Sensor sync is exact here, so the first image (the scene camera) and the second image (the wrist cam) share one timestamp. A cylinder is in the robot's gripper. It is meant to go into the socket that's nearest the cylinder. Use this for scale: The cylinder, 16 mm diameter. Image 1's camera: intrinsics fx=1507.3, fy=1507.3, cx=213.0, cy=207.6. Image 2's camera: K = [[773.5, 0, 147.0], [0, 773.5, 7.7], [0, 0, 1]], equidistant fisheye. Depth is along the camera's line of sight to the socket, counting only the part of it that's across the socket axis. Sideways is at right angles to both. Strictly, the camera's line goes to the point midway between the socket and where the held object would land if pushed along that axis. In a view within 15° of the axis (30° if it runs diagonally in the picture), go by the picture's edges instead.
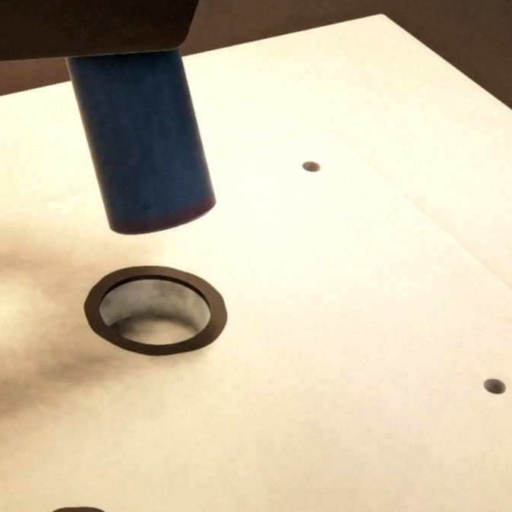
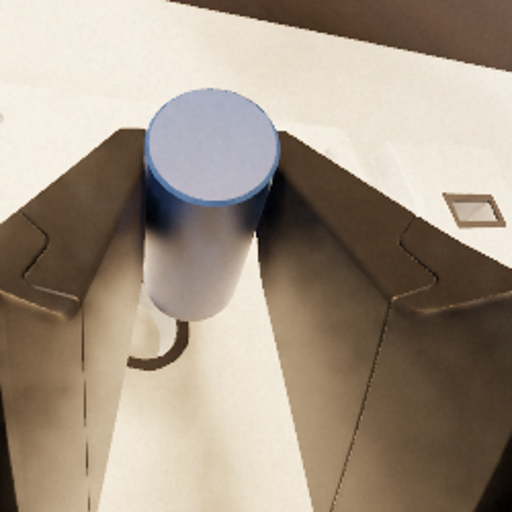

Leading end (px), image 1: [163, 217]
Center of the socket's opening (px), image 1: [155, 308]
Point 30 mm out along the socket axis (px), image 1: [167, 143]
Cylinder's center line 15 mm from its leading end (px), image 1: [138, 118]
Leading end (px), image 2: [190, 278]
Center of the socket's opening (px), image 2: [138, 317]
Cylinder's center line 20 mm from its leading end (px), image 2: [197, 235]
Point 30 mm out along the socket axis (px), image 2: [215, 243]
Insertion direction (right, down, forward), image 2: [-0.42, 0.69, 0.59]
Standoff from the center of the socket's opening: 1.83 cm
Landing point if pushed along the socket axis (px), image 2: [145, 320]
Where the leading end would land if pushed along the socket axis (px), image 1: [156, 315]

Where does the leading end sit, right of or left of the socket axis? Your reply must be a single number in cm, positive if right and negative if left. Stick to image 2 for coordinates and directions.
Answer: 0.13

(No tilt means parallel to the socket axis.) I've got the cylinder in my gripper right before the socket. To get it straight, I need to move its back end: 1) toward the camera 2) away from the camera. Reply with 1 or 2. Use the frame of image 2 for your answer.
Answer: 2

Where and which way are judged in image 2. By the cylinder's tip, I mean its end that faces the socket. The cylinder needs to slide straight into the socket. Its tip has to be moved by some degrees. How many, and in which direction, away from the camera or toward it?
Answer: 24 degrees, toward the camera.

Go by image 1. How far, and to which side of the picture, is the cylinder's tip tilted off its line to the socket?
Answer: 18° to the right
